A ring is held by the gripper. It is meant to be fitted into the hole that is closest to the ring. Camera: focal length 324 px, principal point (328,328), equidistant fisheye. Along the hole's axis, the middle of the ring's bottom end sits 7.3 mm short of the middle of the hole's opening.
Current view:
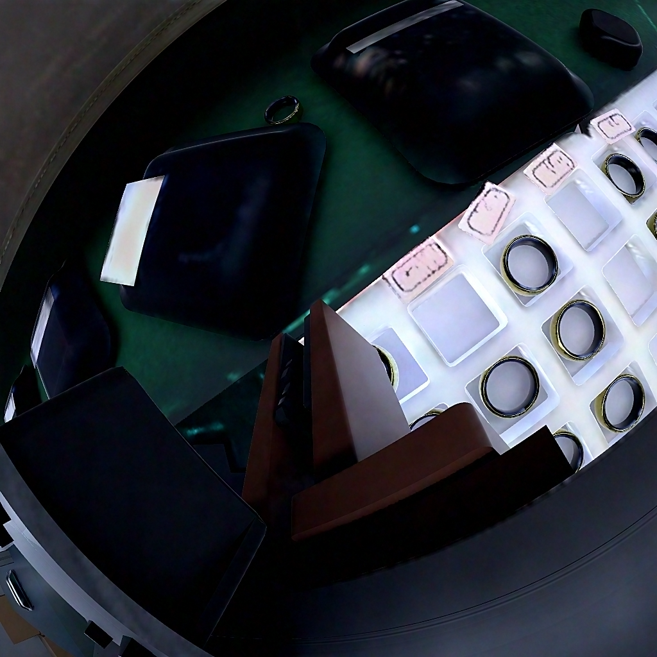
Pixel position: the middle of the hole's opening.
(379,373)

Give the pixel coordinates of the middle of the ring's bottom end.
(367,376)

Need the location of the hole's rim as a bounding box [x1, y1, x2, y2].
[330, 321, 431, 423]

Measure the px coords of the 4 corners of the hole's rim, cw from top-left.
(330,364), (387,321), (431,382), (370,423)

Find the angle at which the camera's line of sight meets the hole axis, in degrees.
11°

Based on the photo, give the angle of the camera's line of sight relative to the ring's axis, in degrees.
21°

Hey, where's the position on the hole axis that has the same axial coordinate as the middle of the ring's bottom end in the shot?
(375,374)

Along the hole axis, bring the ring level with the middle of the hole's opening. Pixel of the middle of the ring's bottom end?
(371,375)

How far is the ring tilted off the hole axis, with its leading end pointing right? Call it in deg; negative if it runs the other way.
7

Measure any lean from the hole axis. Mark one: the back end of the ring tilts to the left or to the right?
left

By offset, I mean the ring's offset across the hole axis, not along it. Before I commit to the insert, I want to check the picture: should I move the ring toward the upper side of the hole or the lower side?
Move it toward the upper side in the picture.

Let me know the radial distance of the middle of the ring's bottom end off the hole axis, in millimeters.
3.1 mm

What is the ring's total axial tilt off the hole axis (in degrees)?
7°
